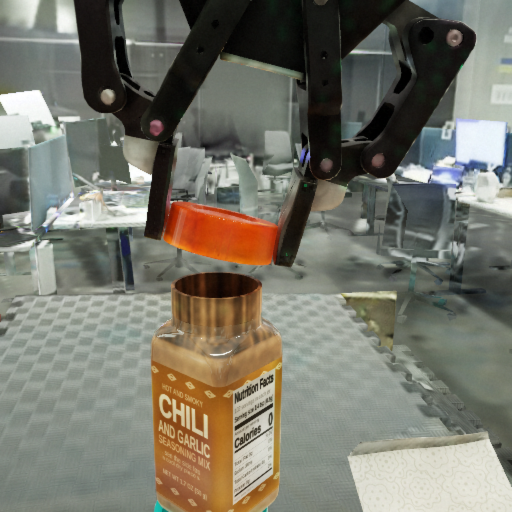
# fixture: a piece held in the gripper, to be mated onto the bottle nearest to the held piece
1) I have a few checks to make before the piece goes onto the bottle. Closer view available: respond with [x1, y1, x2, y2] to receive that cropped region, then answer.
[130, 190, 280, 340]
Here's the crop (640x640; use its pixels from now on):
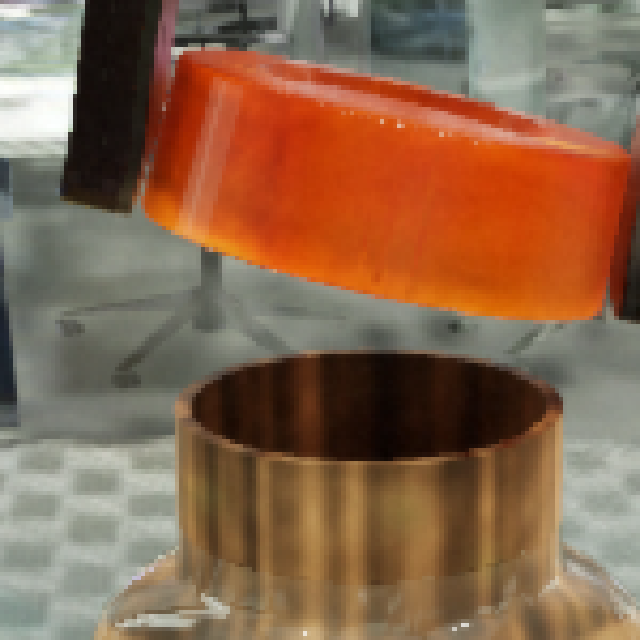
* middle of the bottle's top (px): [371, 402]
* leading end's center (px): [372, 256]
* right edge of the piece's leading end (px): [601, 306]
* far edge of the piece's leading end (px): [368, 222]
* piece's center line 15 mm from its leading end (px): [407, 102]
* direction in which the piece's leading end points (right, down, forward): [-0.23, 0.96, 0.15]
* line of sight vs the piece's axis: 81 degrees
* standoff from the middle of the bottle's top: 14.3 mm
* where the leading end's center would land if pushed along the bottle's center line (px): [373, 400]
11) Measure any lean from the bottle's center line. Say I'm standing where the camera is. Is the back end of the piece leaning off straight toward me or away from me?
Away
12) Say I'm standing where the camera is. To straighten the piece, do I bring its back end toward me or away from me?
Toward
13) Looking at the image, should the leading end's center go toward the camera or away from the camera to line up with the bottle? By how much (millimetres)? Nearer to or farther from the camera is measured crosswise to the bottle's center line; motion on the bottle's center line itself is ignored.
toward, 0.5 mm
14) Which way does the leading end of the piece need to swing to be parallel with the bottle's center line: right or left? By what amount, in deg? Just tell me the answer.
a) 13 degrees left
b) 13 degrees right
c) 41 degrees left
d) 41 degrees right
b
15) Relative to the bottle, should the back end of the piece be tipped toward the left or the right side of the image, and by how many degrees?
Toward the left side, 13 degrees
